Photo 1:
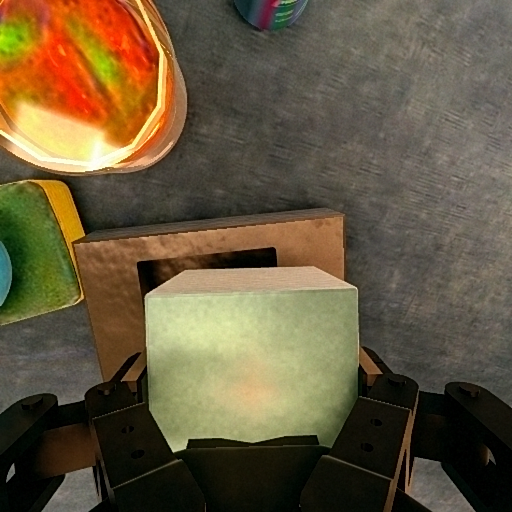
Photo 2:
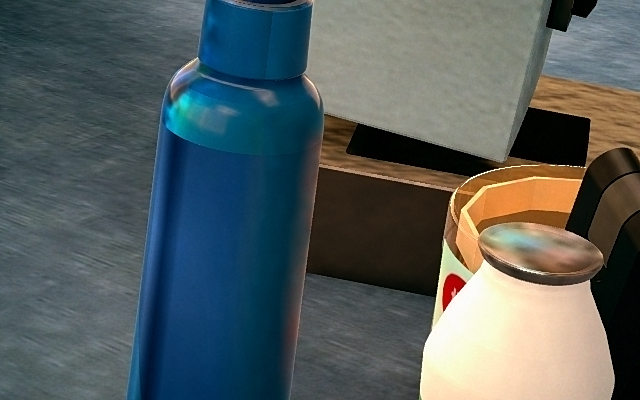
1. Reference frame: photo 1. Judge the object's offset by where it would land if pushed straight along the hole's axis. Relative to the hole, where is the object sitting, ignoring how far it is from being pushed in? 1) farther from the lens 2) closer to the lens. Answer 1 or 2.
1
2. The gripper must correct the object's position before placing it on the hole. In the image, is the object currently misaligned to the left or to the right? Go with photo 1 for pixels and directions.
To the right
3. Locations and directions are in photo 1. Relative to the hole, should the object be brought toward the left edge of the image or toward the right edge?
It should be brought toward the left edge.
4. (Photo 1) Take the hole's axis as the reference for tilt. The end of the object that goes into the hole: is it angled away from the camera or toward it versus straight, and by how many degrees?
Away from the camera, 11°
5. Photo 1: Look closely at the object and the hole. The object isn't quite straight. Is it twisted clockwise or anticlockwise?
clockwise
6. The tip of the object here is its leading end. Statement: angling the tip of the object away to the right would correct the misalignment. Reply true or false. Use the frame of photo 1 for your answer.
false
